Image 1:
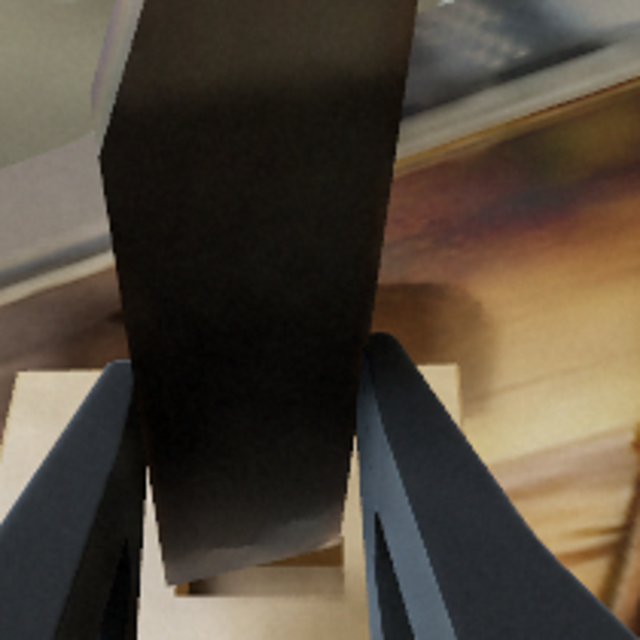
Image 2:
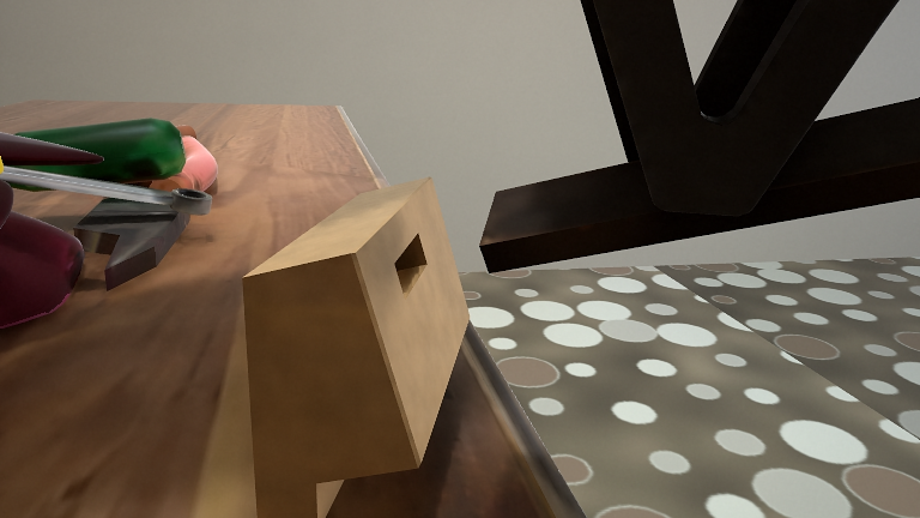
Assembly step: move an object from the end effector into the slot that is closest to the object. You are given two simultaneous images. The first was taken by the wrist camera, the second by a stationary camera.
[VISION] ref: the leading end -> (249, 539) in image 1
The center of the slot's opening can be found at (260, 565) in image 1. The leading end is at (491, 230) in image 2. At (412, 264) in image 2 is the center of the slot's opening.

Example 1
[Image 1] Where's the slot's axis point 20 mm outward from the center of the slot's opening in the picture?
(244, 500)
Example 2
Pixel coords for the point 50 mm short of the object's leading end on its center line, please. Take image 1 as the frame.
(250, 313)
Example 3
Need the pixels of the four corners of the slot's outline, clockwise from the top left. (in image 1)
(179, 536), (343, 535), (344, 596), (174, 596)
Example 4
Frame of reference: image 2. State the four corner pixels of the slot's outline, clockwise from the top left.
(418, 232), (427, 264), (405, 300), (394, 263)
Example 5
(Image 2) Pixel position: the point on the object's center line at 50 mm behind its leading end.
(773, 174)
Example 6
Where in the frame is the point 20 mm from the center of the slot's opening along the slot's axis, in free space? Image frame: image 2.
(510, 242)
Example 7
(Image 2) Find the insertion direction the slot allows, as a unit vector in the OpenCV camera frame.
[-0.96, 0.21, 0.20]
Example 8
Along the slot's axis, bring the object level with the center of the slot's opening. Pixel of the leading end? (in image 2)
(407, 249)
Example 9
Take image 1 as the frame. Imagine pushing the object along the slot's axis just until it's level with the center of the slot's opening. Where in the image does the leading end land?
(261, 592)
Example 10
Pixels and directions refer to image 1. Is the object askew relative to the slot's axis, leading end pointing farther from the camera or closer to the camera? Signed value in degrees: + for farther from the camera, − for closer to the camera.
2
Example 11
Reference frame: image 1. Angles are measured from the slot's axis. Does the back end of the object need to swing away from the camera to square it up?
Yes
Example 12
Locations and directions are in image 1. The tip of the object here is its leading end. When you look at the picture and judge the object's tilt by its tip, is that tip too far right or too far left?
The tip is too far left.
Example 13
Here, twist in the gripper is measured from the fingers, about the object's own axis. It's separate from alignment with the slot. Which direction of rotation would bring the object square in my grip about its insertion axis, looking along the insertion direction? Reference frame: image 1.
Clockwise
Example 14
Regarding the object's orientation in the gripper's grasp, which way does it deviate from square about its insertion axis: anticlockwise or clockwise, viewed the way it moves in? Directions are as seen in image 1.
Anticlockwise
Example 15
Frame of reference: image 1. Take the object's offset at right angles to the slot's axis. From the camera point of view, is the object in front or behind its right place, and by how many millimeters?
In front, 3.1 mm
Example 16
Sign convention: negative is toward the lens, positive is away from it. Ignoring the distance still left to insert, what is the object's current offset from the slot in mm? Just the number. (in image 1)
-3.1
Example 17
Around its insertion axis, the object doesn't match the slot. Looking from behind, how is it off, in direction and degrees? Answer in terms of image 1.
Counter-clockwise by 15°
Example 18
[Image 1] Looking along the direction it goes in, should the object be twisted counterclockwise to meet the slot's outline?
No.
